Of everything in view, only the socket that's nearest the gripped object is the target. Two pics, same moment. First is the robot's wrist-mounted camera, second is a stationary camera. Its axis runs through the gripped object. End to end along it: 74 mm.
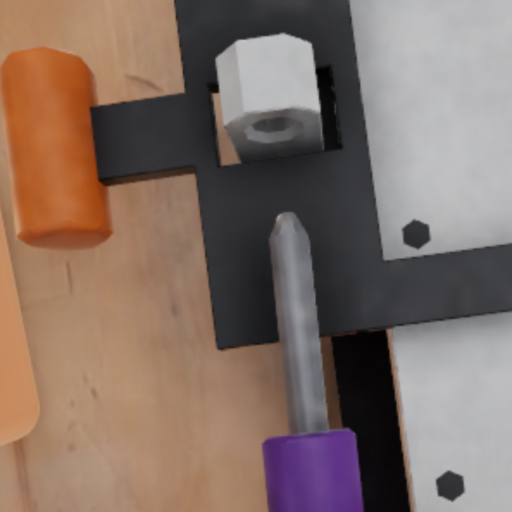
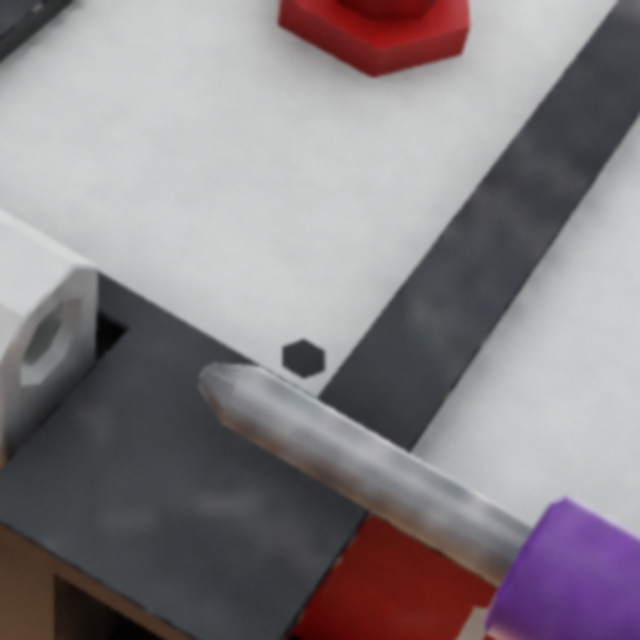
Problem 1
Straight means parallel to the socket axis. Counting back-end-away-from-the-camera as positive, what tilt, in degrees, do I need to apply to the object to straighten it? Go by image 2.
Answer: 3.0 degrees

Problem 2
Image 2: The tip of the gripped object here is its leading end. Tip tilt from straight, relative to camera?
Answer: 3.0° away from the camera.

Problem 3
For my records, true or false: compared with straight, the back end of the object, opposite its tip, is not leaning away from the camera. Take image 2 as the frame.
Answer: True

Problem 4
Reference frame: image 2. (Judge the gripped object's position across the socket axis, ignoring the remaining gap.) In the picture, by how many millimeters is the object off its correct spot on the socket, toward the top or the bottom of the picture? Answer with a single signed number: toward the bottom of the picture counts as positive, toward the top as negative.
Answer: -4.8 mm

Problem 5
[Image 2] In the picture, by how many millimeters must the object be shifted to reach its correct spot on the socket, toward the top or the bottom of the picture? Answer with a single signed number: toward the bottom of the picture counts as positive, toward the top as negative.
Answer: +4.8 mm

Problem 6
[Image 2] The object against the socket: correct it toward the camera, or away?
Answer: away
